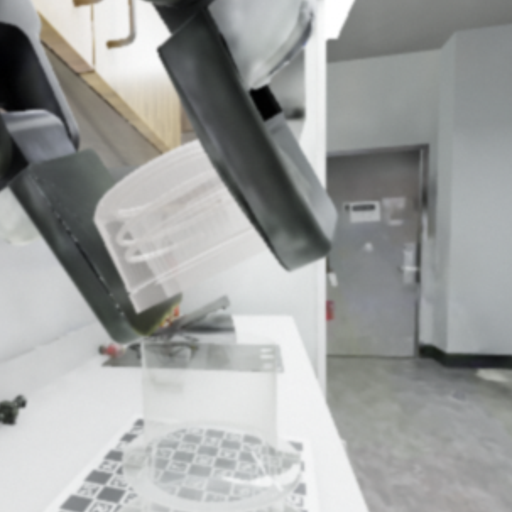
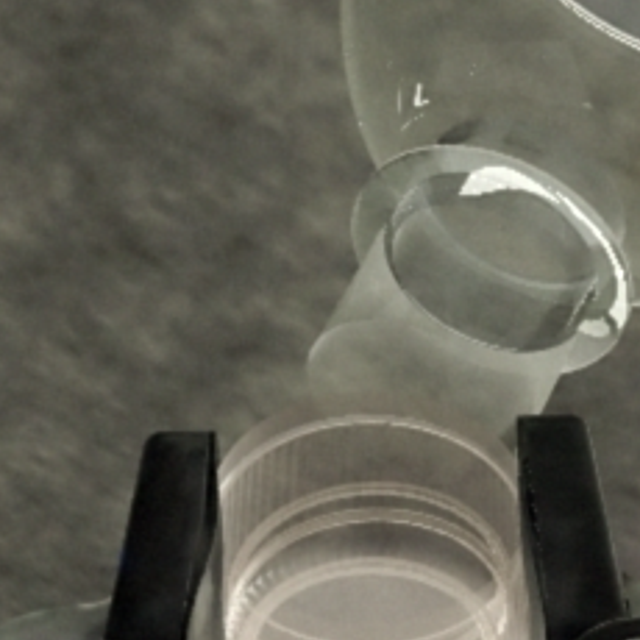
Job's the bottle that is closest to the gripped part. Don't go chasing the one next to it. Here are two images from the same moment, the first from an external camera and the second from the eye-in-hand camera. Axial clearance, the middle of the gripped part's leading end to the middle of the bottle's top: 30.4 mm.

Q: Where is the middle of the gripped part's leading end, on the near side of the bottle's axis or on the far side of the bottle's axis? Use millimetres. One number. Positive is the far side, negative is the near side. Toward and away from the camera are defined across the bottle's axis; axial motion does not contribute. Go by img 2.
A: 3.1
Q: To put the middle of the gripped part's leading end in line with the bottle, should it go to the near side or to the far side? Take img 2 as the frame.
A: near side
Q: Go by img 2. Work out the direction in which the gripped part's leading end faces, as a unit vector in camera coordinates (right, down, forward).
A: [-0.04, -0.63, 0.77]
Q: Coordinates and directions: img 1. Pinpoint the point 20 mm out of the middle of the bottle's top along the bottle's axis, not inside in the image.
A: (207, 335)
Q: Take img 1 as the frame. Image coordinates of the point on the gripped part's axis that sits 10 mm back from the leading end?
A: (190, 225)
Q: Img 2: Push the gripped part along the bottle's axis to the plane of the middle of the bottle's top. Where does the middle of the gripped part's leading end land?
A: (482, 300)
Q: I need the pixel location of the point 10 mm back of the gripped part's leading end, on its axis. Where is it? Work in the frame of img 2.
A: (370, 586)
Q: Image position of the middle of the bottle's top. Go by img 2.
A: (482, 278)
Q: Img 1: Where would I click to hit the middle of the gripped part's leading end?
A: (215, 275)
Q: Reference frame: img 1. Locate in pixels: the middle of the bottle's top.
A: (209, 446)
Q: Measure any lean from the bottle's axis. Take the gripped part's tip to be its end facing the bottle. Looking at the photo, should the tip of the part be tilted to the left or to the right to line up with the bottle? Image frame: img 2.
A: To the right.
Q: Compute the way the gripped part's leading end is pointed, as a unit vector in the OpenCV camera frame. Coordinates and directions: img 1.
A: [0.44, 0.90, -0.03]
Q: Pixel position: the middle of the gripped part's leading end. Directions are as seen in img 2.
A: (369, 512)
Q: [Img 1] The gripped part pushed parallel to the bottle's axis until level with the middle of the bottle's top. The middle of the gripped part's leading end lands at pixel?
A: (217, 439)
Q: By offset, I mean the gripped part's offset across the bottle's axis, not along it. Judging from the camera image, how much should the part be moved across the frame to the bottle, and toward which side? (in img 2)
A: 1.1 mm toward the left
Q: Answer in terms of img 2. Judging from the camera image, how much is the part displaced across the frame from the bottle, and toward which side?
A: 1.1 mm toward the right
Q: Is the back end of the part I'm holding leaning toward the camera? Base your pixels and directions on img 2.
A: Yes.
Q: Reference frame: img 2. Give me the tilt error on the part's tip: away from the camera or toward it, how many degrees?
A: Away from the camera, 17°
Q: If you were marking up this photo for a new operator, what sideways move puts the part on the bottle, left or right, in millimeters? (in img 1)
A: Left, 1.5 mm
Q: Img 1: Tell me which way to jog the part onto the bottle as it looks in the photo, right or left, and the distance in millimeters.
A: Left, 1.5 millimeters
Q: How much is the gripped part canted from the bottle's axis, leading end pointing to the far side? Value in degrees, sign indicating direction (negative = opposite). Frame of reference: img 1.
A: -3
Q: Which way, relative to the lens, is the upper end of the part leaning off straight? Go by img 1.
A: Away from the lens
